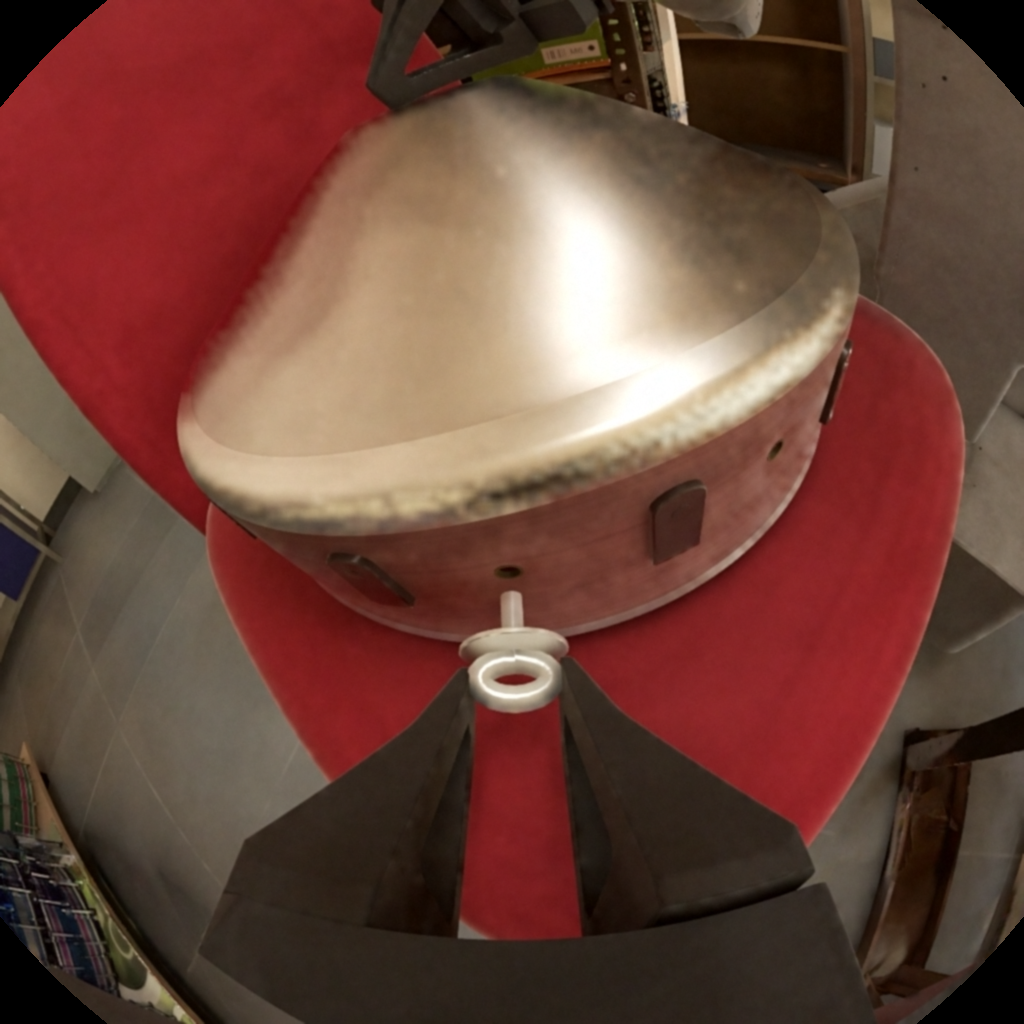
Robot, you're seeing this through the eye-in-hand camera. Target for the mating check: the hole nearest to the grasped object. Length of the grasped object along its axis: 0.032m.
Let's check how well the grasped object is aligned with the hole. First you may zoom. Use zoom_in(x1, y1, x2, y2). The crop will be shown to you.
zoom_in(420, 550, 600, 730)
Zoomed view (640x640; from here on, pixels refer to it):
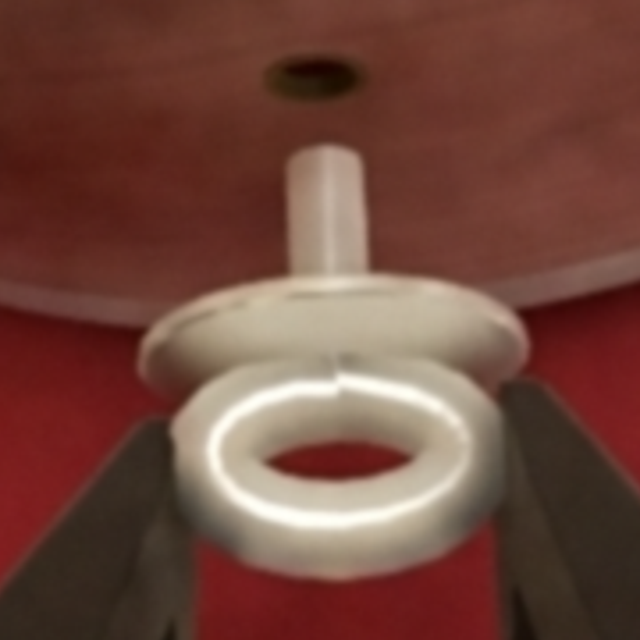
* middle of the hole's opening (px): (315, 81)
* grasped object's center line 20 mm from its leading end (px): (336, 415)
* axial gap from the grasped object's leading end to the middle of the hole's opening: 5.6 mm
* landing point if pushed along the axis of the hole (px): (319, 97)
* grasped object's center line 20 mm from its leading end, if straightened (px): (339, 423)
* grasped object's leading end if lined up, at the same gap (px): (319, 149)

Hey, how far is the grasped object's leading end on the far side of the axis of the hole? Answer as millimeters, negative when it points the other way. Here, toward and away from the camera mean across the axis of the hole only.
2.9

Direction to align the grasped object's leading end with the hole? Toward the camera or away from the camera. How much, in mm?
2.9 mm toward

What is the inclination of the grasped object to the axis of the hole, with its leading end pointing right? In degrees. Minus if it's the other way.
0.6

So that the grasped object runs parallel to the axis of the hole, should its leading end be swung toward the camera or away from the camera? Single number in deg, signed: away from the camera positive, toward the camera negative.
-5.6

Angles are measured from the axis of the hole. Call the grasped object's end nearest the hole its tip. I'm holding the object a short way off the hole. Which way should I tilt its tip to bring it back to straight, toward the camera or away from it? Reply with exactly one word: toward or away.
toward
